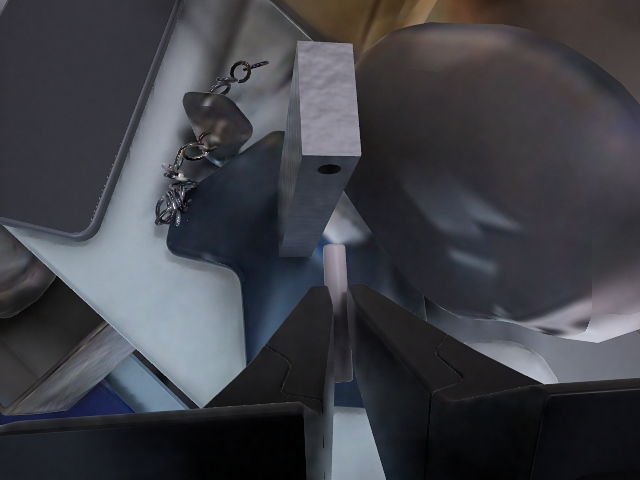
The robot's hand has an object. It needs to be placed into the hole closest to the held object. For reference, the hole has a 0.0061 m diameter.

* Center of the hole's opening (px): [329, 169]
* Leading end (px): [333, 245]
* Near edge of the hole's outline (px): [329, 164]
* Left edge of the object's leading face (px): [322, 245]
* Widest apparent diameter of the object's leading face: 22 px
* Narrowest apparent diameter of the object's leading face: 4 px
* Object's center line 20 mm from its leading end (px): [338, 326]
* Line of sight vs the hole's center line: 65.6°
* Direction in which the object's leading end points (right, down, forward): [-0.05, -0.98, 0.20]
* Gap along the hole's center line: 19.9 mm
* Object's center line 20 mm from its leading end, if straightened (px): [338, 326]
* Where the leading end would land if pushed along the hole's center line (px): [329, 172]
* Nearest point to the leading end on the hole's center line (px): [333, 243]
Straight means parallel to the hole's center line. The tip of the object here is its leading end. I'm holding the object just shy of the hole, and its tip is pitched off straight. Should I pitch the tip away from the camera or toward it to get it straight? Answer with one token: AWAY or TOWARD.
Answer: AWAY
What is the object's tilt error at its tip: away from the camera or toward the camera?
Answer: The tip is off by 4.4° toward the camera.
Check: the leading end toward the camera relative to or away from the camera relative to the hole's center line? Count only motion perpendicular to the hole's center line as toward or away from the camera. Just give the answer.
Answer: Away
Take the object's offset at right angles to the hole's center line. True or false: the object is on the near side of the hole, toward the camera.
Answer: False
